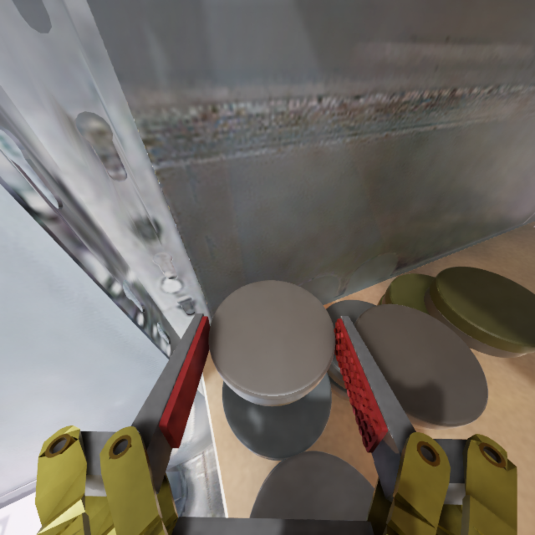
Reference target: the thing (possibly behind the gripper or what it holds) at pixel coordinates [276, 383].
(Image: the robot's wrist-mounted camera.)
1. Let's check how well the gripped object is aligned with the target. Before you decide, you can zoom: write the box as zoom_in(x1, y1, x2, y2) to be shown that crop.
zoom_in(120, 230, 410, 520)
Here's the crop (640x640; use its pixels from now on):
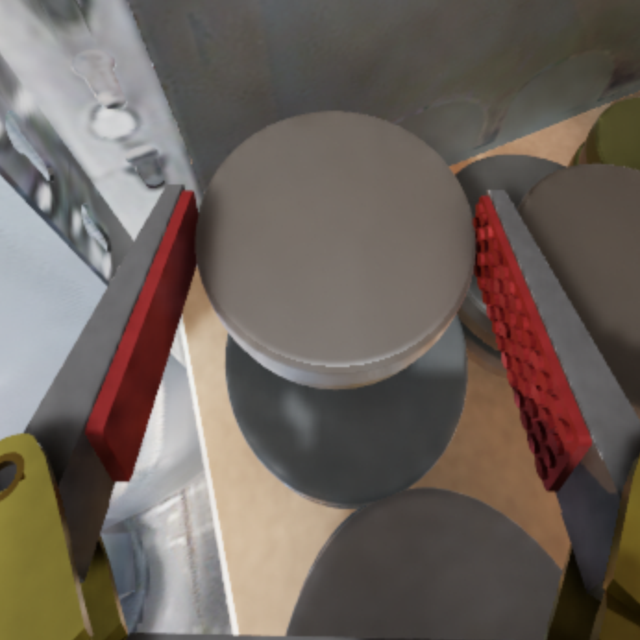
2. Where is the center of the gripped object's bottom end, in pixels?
[333, 250]
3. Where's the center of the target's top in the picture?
[345, 338]
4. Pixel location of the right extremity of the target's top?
[466, 343]
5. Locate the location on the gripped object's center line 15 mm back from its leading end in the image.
[334, 227]
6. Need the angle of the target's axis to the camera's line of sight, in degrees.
15°
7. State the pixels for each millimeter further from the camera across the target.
3.4
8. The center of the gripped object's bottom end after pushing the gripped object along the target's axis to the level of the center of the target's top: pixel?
[334, 276]
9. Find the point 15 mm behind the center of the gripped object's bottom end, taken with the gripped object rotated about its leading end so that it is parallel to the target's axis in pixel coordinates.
[333, 228]
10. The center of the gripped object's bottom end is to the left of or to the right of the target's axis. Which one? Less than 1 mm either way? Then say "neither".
left
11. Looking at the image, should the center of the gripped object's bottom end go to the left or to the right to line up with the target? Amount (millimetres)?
right, 4.3 mm
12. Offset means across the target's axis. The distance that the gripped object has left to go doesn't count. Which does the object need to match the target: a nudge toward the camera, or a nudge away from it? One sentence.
It needs a nudge toward the camera.
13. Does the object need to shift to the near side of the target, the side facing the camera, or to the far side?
near
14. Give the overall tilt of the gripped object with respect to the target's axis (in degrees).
1°
